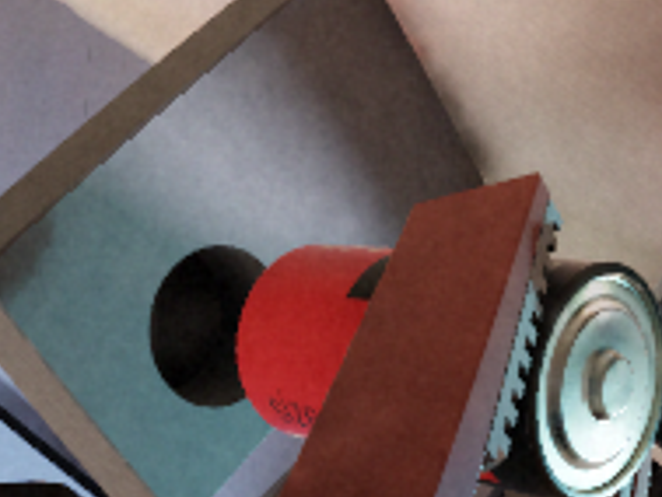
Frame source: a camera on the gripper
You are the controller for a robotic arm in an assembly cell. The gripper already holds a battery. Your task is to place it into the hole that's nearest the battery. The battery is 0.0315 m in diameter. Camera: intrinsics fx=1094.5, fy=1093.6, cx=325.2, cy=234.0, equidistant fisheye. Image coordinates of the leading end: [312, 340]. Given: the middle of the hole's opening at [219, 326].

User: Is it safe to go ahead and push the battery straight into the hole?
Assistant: Not yet. Shift the battery 0.9 cm to the far side. Then push it straight in.
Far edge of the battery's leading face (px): [381, 350]
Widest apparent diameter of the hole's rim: 164 px
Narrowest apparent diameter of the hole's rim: 134 px
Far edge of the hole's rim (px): [283, 336]
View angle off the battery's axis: 41°
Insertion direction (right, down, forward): [-0.64, -0.02, 0.77]
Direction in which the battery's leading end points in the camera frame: [-0.66, -0.03, 0.75]
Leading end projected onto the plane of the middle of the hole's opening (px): [180, 320]
